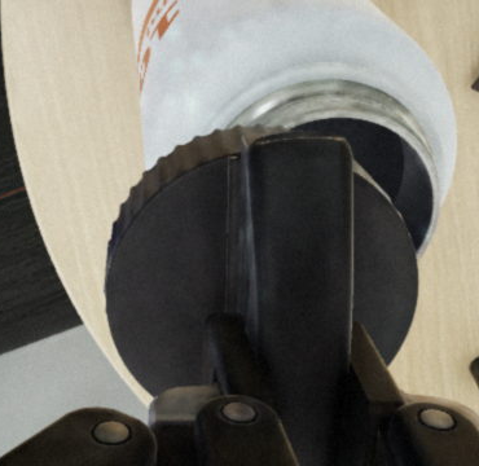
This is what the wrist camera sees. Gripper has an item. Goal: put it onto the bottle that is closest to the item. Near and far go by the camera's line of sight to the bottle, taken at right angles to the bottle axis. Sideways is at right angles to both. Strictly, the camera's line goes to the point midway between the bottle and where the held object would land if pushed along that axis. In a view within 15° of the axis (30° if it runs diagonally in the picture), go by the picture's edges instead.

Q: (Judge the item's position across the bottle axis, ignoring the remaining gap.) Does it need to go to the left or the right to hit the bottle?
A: right

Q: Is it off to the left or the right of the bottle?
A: left

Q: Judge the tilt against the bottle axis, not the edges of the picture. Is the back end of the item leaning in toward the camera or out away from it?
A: toward

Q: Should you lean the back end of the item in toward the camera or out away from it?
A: away

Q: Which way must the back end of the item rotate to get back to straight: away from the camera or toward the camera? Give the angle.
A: Away from the camera, 6°
